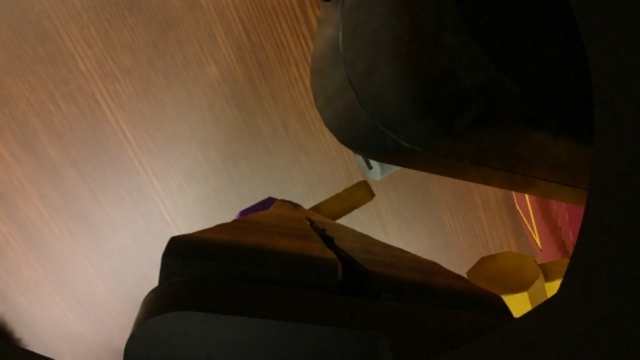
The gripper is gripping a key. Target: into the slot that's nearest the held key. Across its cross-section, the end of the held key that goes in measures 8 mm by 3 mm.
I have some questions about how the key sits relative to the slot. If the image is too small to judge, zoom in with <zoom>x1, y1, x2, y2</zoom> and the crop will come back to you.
<zoom>280, 120, 410, 250</zoom>
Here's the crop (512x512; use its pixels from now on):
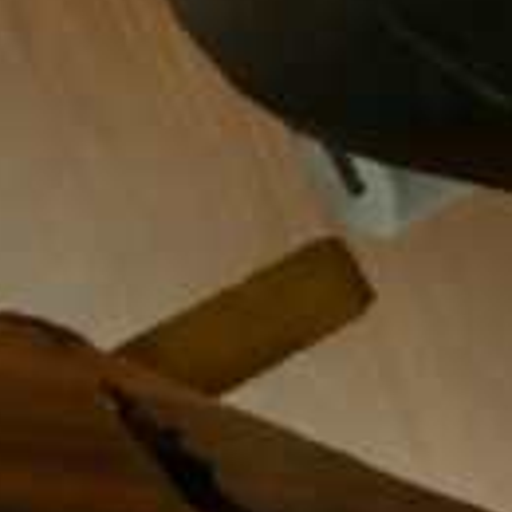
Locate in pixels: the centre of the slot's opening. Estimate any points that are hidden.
(334, 149)
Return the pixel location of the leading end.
(357, 267)
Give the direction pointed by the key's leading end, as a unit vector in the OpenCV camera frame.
[0.80, -0.41, 0.44]
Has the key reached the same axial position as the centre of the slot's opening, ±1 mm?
yes
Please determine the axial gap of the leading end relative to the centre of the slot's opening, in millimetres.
0.5 mm
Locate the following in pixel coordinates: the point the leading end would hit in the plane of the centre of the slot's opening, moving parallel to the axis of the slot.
(361, 265)
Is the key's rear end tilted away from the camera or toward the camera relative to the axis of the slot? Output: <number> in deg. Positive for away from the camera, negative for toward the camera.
-12
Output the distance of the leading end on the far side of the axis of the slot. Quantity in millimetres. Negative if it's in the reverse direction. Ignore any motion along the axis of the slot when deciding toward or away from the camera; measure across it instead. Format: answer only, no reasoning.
7.6
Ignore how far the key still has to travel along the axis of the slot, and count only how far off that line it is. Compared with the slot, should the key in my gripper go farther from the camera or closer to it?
It should go closer to the camera.
